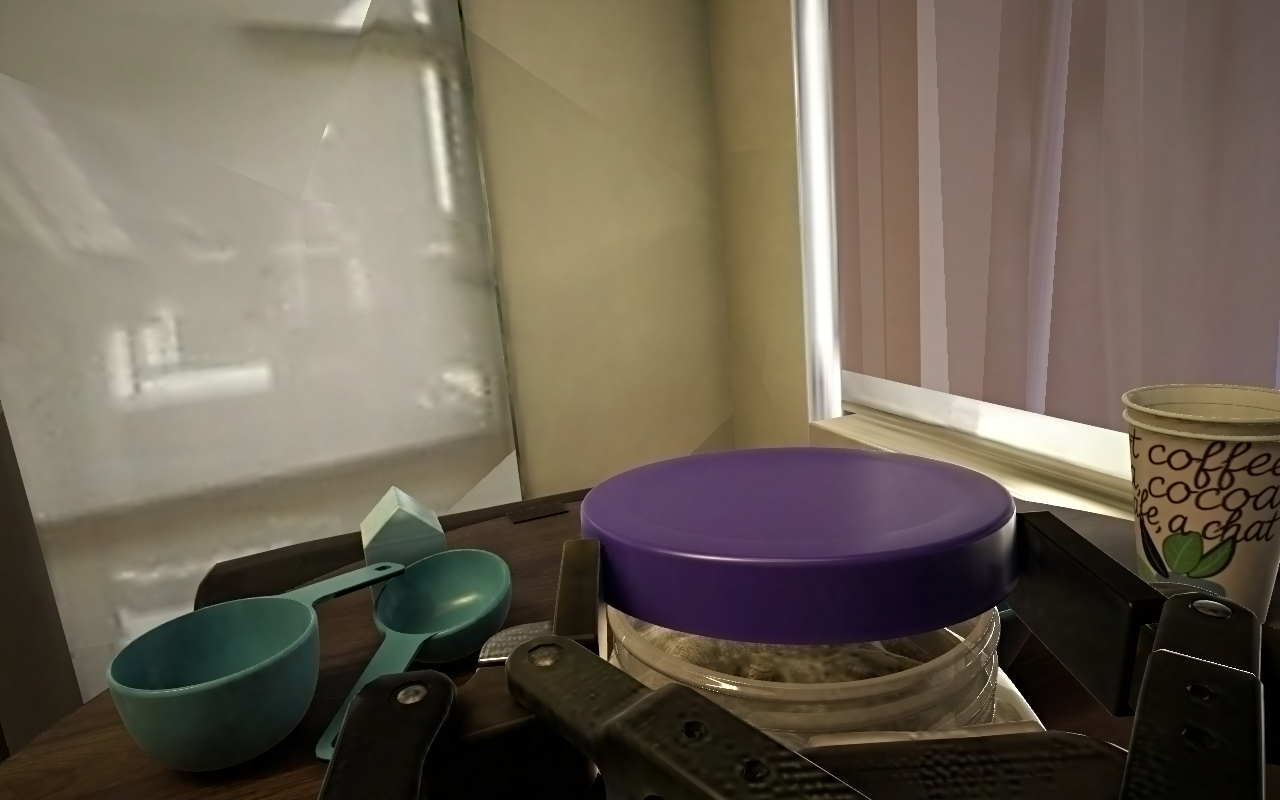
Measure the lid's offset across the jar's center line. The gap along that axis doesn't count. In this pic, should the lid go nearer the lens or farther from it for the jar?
Farther
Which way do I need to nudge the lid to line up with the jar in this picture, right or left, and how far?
Right, 1.1 mm
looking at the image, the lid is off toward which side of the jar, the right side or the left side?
the left side
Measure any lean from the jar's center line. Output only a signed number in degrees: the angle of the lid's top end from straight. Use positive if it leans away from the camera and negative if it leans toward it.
4
